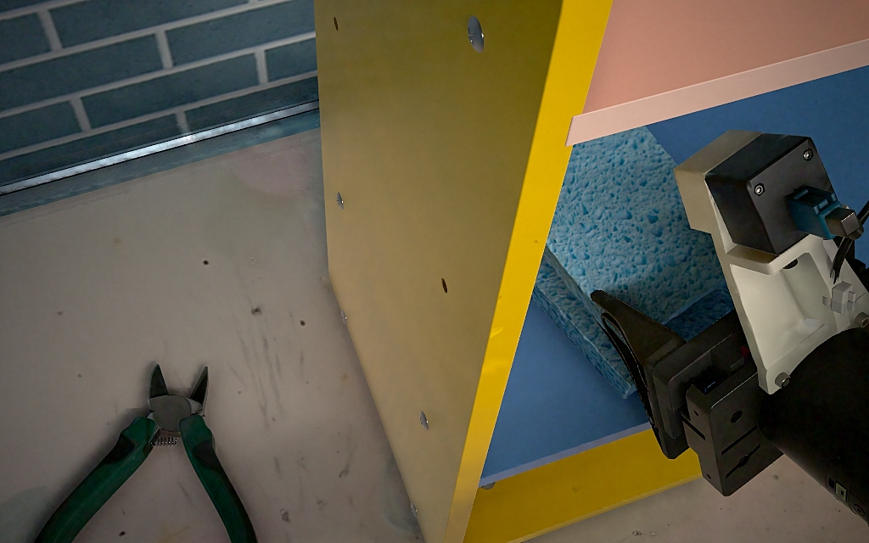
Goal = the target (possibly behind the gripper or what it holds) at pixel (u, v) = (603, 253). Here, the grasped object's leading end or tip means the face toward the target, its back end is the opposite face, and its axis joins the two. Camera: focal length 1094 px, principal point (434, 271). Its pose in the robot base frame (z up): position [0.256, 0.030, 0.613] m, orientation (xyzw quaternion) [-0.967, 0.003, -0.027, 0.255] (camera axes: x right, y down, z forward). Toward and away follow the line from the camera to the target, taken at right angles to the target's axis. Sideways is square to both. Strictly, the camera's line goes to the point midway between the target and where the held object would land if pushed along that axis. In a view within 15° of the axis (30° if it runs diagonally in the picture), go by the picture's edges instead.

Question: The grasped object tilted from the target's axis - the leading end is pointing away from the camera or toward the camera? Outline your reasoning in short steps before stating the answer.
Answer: If it were straight, the grasped object would be seen about 35° from end-on
It's seen about 24° from end-on
Its back end leans 35 - 24 = 11° toward the camera, so its leading end points away from the camera
Answer: away

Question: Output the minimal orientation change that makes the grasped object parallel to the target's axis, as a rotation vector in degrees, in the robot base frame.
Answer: [-10, 3, 0]

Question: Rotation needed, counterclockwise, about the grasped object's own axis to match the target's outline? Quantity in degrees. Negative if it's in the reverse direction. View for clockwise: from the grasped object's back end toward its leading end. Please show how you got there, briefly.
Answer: Across its leading end, its midline runs from (527, 120) to (686, 311)
Matched to the target, that would run from (524, 122) to (690, 308)
So it's rolled about 2° clockwise
Answer: 2

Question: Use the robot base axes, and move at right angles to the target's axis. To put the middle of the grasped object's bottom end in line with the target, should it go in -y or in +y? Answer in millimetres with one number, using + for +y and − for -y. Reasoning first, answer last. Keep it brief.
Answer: Move right ≈ 6.1 mm, along [0.93, -0.37, 0.00]
Move away from the camera ≈ -7.3 mm, along [0.37, 0.93, 0.00]
y: 6.1 × -0.37 + -7.3 × 0.93 = -9.0 mm
Answer: -9.0

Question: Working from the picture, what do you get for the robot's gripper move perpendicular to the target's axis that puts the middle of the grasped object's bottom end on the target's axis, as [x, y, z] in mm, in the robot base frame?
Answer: [2.9, -9.1, 0.0]

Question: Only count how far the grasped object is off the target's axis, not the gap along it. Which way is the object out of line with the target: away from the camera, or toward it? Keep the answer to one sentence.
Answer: It is out of line away from the camera.

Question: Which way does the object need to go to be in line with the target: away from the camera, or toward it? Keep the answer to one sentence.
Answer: It needs to go toward the camera.
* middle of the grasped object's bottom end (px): (604, 212)
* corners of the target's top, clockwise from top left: (465, 209), (580, 135), (746, 299), (630, 388)
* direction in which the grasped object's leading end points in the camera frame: [0.00, 0.33, 0.94]

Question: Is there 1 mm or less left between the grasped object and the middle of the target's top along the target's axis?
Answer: no
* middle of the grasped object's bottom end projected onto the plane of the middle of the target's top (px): (595, 237)
